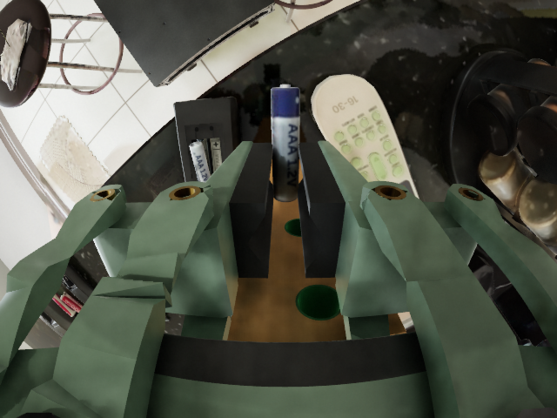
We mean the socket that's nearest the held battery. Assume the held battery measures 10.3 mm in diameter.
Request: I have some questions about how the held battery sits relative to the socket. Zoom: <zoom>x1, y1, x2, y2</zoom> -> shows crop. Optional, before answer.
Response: <zoom>210, 80, 400, 270</zoom>
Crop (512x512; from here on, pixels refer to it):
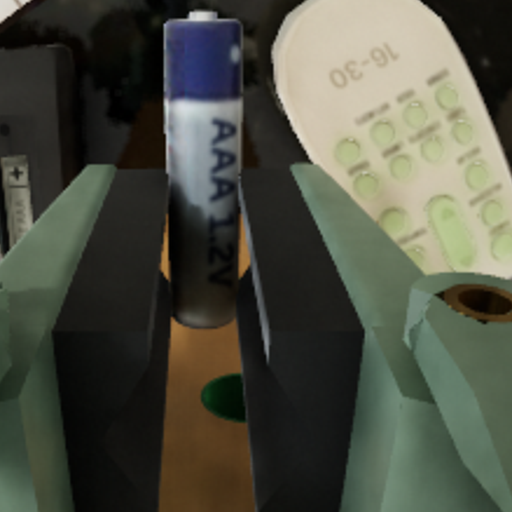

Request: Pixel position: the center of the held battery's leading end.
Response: (204, 317)

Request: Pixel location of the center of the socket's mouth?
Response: (246, 396)

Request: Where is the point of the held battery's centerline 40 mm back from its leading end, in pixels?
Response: (203, 45)

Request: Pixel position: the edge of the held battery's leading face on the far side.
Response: (205, 302)

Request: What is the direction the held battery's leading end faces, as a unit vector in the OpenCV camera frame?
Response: [0.01, 0.87, 0.49]

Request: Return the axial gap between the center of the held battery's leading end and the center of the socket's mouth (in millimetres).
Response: 12.6 mm

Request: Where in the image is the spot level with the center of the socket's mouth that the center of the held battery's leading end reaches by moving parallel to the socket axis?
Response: (203, 388)

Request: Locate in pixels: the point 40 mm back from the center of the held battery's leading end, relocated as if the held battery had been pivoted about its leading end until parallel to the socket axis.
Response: (205, 45)

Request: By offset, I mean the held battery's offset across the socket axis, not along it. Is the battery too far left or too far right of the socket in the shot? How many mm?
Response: Left, 6.9 mm

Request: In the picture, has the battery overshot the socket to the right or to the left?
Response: It has overshot to the left.

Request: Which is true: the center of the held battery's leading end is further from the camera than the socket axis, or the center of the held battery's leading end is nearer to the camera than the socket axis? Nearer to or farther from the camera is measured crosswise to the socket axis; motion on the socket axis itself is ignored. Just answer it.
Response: further

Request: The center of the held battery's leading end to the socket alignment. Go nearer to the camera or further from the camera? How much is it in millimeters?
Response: nearer, 2.1 mm
